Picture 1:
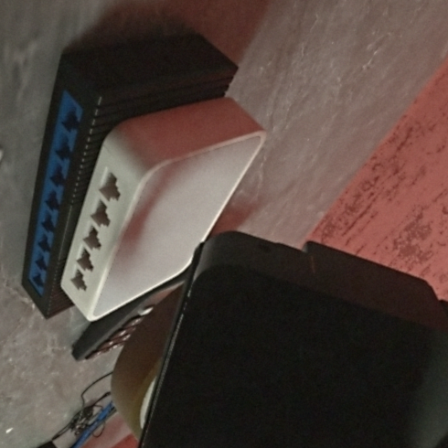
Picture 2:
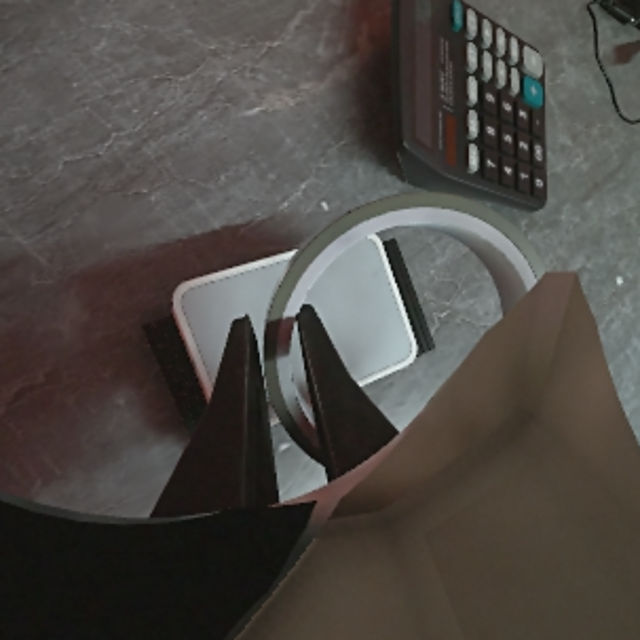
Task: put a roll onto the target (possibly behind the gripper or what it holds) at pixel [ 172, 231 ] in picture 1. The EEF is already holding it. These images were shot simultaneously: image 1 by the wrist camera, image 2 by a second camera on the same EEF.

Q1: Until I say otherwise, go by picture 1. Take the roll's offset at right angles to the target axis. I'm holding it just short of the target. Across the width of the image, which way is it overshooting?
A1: To the left.
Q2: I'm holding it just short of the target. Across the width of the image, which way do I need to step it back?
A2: To the right.
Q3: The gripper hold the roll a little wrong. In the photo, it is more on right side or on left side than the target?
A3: Left side
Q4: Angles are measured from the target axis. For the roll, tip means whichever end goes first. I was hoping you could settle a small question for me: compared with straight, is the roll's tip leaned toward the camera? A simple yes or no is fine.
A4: No
